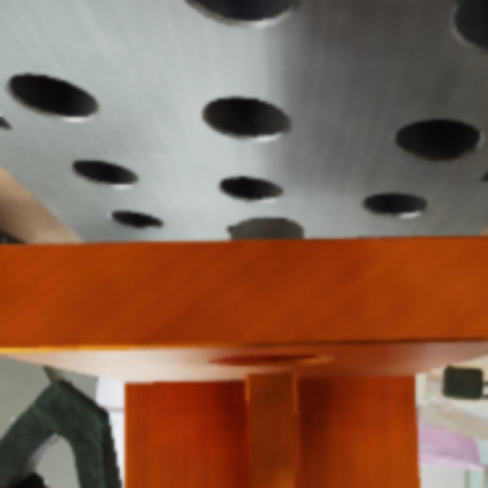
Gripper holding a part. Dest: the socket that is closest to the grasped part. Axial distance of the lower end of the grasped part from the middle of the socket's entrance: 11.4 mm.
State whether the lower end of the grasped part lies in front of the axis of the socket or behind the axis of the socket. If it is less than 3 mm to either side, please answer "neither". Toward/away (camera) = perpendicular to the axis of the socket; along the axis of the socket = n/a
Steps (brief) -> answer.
Leading end at [266, 227], socket at [247, 120]
Gap along the axis ≈ 11.4 mm
Pushed straight in, it lands at [275, 146]
Its miss has a component of 21.3 px away from the viewer
Scale that way ≈ 3.48 px/mm
Offset = 21.3 / 3.48 = 6.1 mm
=> behind
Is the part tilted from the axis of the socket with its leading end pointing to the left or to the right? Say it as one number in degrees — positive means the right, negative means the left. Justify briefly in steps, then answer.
Leading end at [266, 227]
30 mm back along its center line: [272, 454]
If it were straight, that would be at [243, 453]
The difference has a component of 29.1 px to the right
At about 7.77 px/mm, that's 29.1 / 7.77 = 3.7 mm
Its tail end leans asin(3.7 / 30) = 7° that way, so its leading end points to the left
=> -7
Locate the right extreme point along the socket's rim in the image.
[289, 126]
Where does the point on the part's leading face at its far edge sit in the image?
[264, 238]
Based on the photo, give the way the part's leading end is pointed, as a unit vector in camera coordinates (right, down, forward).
[-0.03, -0.99, 0.10]
